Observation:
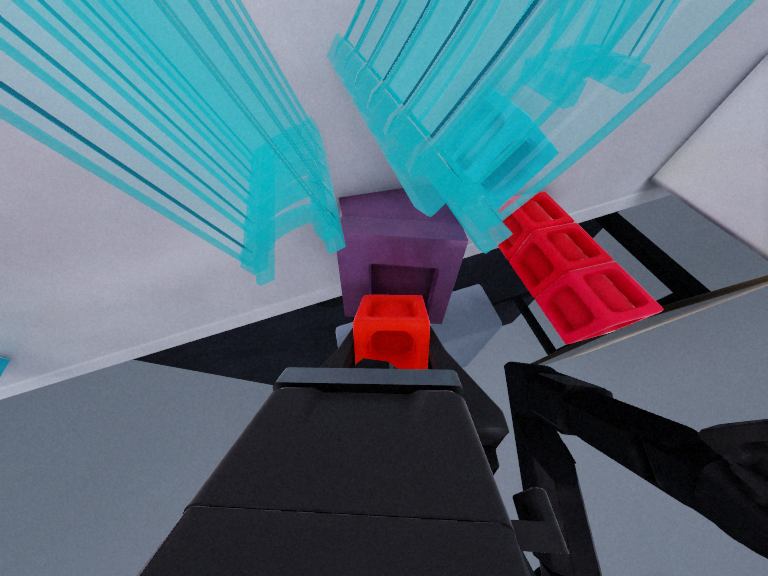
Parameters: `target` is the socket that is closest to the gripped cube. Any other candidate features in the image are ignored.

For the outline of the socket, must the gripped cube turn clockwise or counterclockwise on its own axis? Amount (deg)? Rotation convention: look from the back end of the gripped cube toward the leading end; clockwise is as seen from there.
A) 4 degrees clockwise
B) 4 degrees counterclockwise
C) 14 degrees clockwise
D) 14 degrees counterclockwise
A
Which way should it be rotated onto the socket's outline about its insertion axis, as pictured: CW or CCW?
CW
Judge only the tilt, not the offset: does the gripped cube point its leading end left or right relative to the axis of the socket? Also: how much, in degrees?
left, 1 degree
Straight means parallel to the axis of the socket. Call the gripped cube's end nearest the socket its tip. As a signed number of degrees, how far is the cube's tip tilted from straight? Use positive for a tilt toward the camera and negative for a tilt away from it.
-23°
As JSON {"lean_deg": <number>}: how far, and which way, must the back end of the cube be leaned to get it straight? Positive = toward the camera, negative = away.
{"lean_deg": -23}
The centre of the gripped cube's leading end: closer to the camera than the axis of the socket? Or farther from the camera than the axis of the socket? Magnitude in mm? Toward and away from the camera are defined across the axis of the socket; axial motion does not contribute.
farther, 19.3 mm
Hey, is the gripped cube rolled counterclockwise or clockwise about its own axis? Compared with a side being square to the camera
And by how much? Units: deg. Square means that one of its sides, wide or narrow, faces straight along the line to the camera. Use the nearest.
counterclockwise, 3 degrees
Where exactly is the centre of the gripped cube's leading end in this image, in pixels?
[392, 320]
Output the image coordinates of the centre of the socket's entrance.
[401, 292]
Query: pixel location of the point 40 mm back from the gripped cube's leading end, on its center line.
[391, 351]
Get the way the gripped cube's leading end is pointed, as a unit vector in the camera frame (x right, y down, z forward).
[0.06, -0.33, 0.94]
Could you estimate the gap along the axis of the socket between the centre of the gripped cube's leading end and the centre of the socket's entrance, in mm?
12.2 mm
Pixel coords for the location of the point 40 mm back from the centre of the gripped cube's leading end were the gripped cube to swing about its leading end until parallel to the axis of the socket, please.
[389, 368]
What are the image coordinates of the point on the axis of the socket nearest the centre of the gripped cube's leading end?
[400, 303]
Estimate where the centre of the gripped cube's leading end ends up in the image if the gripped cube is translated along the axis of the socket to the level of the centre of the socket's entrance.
[393, 309]
